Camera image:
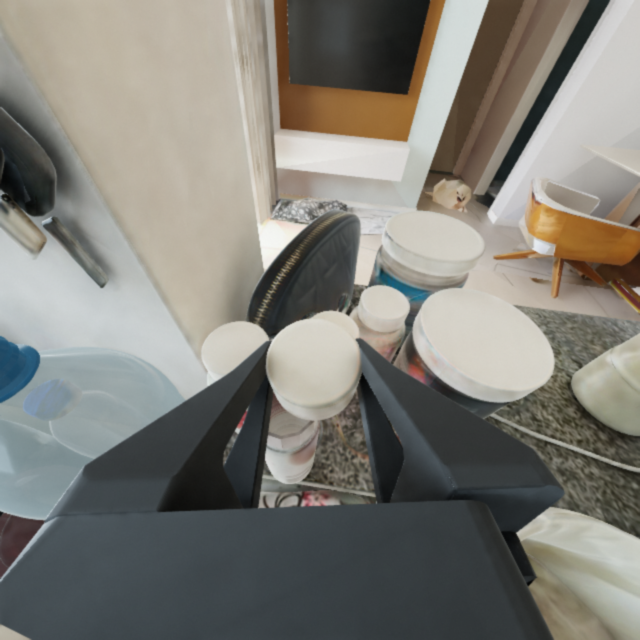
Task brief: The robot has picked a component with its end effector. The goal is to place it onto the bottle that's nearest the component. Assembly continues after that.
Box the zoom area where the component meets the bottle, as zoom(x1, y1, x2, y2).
zoom(210, 290, 420, 500)
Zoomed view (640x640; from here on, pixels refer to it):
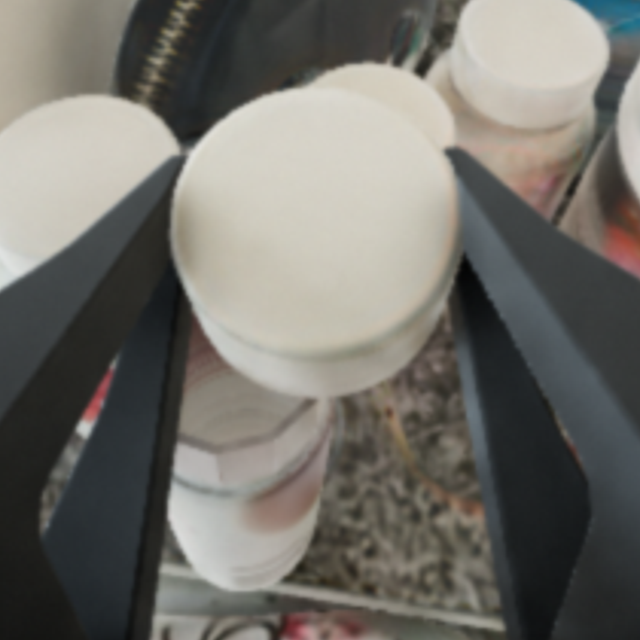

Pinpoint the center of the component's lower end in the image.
[319, 266]

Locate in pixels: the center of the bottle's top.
[229, 342]

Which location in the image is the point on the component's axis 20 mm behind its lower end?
[317, 212]

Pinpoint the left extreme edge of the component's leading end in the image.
[192, 273]

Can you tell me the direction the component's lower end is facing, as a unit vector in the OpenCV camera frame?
[0.00, 0.56, 0.83]

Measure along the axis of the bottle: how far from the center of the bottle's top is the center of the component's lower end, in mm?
12.9 mm

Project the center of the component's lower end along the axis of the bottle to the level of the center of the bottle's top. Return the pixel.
[316, 302]

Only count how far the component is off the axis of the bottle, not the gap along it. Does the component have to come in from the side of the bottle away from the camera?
Yes

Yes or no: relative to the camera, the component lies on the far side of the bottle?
Yes

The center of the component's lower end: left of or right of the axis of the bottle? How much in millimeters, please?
Right, 14.6 mm

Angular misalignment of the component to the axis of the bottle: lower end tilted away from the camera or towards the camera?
Away

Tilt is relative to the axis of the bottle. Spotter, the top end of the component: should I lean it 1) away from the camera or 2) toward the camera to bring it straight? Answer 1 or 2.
1

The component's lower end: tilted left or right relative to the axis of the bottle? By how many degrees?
Right, 3 degrees

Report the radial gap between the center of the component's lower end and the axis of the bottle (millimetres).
15.9 mm
